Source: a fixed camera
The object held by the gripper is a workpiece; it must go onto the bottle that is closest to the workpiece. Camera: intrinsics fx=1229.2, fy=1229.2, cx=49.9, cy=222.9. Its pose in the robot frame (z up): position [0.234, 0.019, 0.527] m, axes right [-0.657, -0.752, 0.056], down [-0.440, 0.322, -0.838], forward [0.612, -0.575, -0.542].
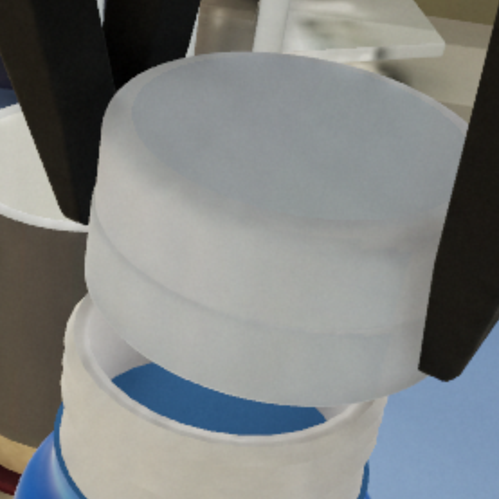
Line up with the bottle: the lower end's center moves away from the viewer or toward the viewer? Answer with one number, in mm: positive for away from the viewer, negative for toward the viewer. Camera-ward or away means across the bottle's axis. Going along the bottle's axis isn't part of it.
-7.1
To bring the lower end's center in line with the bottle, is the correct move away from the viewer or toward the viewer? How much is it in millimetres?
toward, 7.1 mm
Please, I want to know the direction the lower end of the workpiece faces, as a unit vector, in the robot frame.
[0.01, 0.02, -1.00]
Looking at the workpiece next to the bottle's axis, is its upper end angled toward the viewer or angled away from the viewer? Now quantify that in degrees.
away, 1 degree
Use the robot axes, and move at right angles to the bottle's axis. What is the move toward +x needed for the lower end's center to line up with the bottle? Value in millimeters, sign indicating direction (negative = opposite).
-1.4
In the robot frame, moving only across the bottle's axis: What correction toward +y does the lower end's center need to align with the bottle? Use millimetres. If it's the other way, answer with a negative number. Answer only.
7.7
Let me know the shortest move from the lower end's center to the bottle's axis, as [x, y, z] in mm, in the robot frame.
[-1.4, 7.7, 0.0]
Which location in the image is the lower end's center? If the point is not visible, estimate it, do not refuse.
[267, 287]
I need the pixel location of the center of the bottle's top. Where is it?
[227, 339]
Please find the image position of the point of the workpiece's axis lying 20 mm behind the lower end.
[300, 129]
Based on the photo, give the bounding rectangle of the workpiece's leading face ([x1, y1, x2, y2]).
[83, 192, 455, 410]
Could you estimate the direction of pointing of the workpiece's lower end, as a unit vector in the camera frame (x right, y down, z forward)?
[-0.08, 0.84, 0.54]
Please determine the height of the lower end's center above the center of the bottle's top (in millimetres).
2.7 mm
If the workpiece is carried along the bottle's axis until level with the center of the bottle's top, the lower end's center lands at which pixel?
[263, 307]
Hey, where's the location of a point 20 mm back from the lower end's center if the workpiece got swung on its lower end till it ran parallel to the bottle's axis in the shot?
[296, 130]
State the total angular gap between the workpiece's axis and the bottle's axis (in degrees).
1 degree
